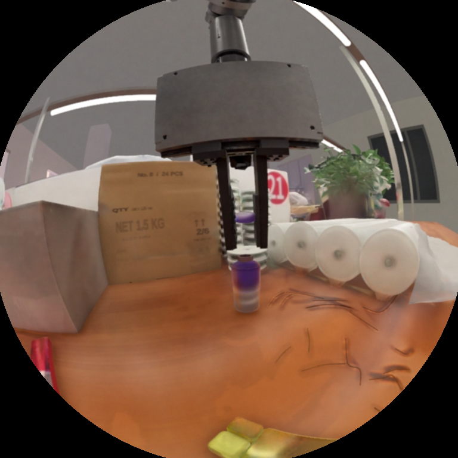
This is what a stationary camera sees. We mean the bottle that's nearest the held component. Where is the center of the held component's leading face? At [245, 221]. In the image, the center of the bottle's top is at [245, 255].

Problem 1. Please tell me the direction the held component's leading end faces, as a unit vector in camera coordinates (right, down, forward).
[0.08, 0.95, 0.30]
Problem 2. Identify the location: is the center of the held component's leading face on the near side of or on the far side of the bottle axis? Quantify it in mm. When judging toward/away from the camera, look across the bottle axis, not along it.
Unclear from this view: probably between 2.0 mm to the far side and 18.0 mm to the far side. I'd look again from closer, or from another side.
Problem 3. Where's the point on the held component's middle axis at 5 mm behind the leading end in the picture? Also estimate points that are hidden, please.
[245, 215]
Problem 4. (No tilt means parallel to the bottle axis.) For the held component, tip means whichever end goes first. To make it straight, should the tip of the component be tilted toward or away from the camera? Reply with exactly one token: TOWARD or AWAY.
TOWARD
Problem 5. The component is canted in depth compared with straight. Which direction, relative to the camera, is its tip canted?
Away from the camera
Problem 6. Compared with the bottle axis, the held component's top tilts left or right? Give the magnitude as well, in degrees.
0°
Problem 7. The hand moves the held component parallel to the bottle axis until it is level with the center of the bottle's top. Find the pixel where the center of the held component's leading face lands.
[246, 253]
